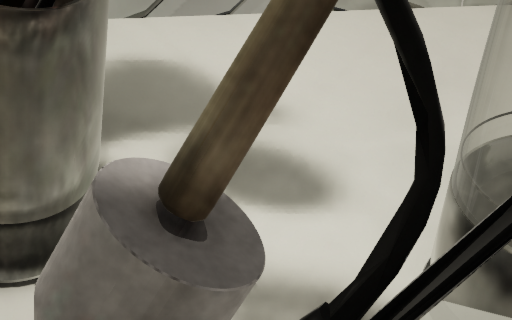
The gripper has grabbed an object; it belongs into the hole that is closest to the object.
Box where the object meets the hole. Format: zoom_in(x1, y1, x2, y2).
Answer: zoom_in(70, 40, 330, 300)
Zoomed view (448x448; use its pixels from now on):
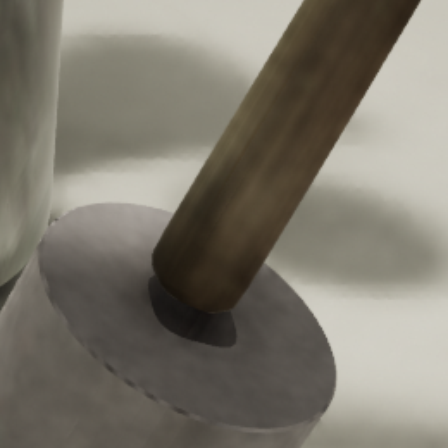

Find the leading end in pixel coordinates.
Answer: (186, 291)

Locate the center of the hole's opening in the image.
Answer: (192, 310)

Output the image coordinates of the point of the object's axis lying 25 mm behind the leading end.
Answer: (247, 191)

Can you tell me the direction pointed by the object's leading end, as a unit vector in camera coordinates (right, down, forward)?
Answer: [-0.51, 0.82, 0.28]

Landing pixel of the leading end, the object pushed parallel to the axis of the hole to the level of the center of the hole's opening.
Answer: (178, 303)

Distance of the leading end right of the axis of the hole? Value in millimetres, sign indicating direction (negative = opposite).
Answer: -3

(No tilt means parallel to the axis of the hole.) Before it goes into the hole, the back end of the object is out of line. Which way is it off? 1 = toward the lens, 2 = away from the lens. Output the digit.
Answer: 2
